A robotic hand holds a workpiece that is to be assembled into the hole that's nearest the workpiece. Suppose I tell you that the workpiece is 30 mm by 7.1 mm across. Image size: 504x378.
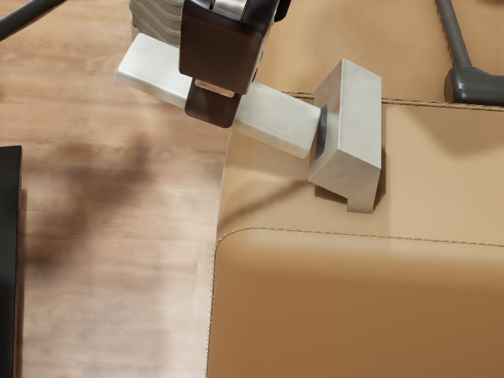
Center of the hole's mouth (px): [321, 130]
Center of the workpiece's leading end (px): [314, 132]
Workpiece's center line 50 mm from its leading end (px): [209, 88]
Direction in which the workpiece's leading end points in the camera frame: [0.92, 0.38, 0.06]
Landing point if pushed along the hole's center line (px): [320, 135]
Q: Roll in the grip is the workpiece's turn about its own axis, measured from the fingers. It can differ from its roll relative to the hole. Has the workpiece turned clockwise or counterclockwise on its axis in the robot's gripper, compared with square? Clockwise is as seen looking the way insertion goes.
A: Counterclockwise
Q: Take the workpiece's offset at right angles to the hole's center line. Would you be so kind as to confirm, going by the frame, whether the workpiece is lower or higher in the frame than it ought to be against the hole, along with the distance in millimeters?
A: Lower, 2.2 mm
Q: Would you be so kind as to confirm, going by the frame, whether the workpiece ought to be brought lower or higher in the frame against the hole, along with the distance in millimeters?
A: Higher, 2.2 mm
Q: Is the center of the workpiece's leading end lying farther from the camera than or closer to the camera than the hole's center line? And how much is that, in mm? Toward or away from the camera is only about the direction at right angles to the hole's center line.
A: Closer, 0.8 mm
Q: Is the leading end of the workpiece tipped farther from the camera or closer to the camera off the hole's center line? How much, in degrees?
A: Closer, 14°
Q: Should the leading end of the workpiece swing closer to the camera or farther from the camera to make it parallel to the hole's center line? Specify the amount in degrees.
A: Farther, 14°
